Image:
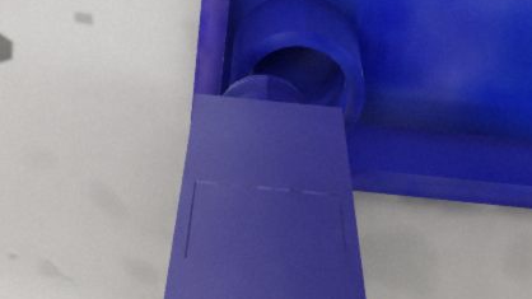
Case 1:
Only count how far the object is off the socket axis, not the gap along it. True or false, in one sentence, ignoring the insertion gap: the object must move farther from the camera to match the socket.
True, it must move farther from the camera.
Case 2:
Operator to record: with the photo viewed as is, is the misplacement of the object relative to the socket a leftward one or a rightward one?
Leftward
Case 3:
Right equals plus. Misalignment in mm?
-7.9 mm
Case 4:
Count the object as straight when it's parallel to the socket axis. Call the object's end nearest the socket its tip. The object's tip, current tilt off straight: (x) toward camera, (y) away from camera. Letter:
y
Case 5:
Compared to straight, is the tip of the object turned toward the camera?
No
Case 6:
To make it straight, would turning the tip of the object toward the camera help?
Yes
